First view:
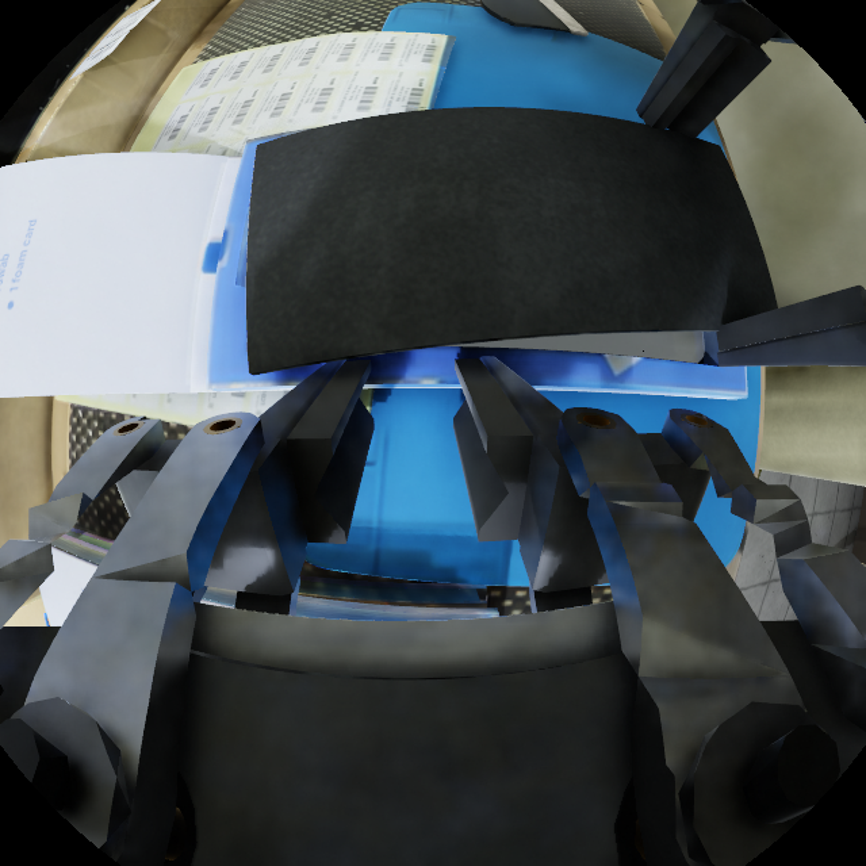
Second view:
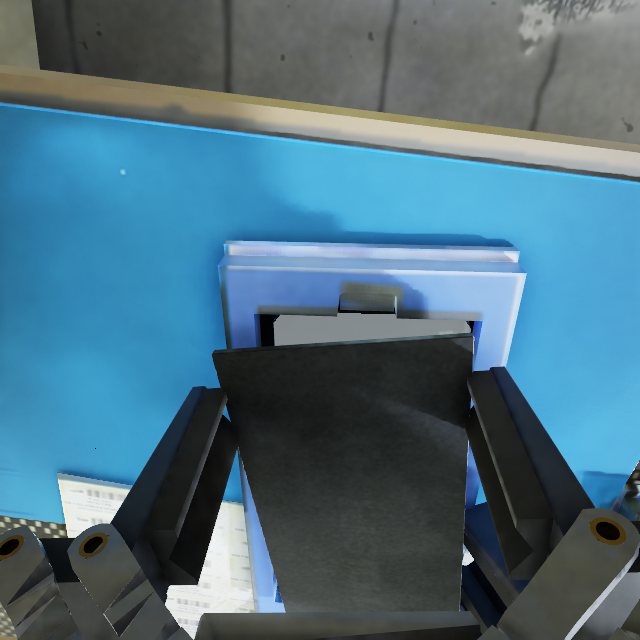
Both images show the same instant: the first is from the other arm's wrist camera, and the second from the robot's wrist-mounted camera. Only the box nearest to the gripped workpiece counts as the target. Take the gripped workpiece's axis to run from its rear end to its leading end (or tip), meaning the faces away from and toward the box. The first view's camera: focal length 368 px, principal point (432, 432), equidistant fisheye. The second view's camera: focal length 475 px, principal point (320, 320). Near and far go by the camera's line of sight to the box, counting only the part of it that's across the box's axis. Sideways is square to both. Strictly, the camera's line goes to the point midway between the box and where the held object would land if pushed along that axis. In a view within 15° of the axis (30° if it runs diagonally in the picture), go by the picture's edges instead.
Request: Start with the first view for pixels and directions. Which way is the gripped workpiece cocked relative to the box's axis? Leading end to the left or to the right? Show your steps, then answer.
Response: Leading end at (549, 203)
10 mm back along its center line: (559, 183)
If it were straight, that would be at (561, 183)
The difference has a component of 1.4 px to the left
At about 3.88 px/mm, that's 1.4 / 3.88 = 0.4 mm
Its rear end leans asin(0.4 / 10) = 2° that way, so its leading end points to the right
Answer: Right

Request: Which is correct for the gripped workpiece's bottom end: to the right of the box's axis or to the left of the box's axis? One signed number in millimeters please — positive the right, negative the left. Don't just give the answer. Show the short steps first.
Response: Leading end at (549, 203), box at (516, 233)
Gap along the axis ≈ 22.1 mm
Pushed straight in, it lands at (529, 237)
Its miss has a component of 12.6 px to the right
Scale that way ≈ 3.01 px/mm
Offset = 12.6 / 3.01 = 4.2 mm
Answer: 4.2

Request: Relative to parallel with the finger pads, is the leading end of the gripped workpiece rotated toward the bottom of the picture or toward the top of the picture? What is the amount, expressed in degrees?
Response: Unclear from this view: somewhere between 34° up and 20° down. A closer look or another angle would help.

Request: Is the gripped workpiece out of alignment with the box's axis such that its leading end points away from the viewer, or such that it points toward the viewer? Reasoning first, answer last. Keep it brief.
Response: Leading end at (549, 203)
10 mm back along its center line: (559, 183)
If it were straight, that would be at (561, 183)
The difference has a component of 0.7 px toward the viewer
At about 2.58 px/mm, that's 0.7 / 2.58 = 0.3 mm
Its rear end leans asin(0.3 / 10) = 2° that way, so its leading end points away from the viewer
Answer: Away

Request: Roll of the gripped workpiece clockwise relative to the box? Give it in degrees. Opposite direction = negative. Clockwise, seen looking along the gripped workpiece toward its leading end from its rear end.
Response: -7

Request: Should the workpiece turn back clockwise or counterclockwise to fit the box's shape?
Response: clockwise
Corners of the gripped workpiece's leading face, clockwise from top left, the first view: (258, 147), (717, 147), (779, 333), (251, 376)
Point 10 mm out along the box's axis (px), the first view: (524, 218)
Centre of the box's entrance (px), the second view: (357, 486)
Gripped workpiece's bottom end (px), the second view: (360, 523)
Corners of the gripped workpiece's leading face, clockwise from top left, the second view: (212, 350), (473, 332), (457, 636), (293, 636)
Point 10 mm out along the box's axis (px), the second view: (357, 505)
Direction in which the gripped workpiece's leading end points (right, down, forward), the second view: [0.06, -0.51, 0.86]
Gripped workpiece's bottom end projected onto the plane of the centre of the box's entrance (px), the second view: (360, 479)
